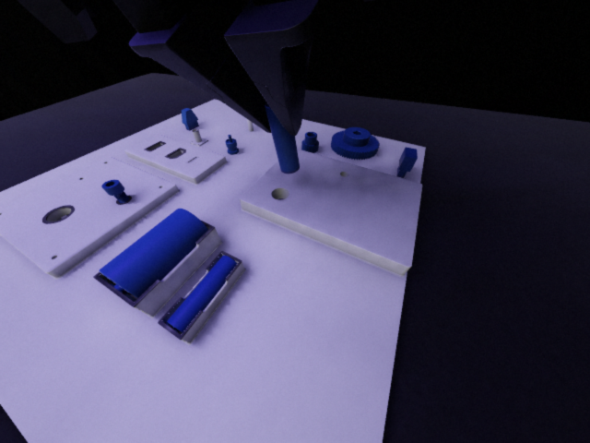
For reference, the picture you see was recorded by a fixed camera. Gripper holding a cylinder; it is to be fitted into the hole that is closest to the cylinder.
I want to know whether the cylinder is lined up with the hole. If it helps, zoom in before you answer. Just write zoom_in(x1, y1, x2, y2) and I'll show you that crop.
zoom_in(210, 100, 330, 220)
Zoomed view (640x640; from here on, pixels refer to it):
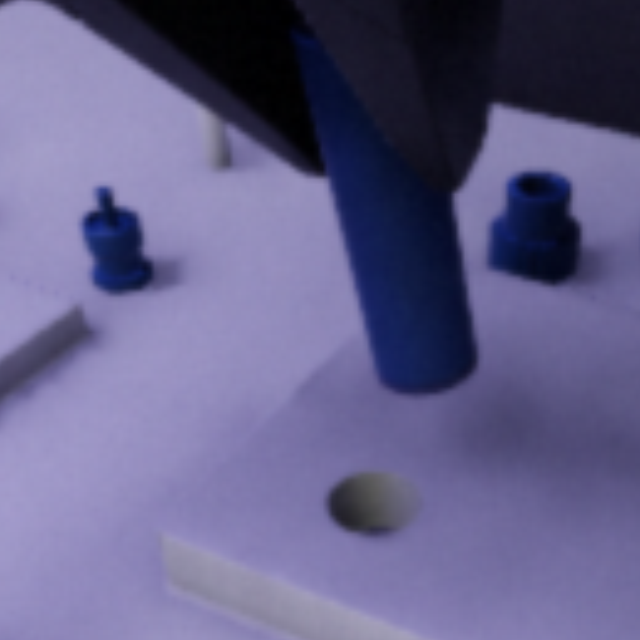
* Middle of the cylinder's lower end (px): (427,366)
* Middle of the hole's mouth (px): (375,501)
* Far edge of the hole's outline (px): (375,470)
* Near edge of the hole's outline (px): (375,534)
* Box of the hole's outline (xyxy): [327, 470, 423, 534]
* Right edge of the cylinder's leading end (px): (478,358)
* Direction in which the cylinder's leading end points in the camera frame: [0.15, 0.64, 0.75]
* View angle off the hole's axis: 49°
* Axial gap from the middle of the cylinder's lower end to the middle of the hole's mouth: 28.4 mm
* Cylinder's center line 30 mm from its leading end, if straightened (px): (426,172)
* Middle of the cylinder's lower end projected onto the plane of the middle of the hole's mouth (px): (428,505)
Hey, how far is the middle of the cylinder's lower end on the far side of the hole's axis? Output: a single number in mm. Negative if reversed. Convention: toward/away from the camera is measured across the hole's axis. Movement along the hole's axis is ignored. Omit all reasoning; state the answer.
-1.2
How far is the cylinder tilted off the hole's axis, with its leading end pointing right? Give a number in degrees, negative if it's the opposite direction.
9
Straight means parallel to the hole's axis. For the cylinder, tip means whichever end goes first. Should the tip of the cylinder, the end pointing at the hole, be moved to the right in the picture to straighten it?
No
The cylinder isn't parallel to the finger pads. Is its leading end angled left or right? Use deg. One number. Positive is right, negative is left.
2
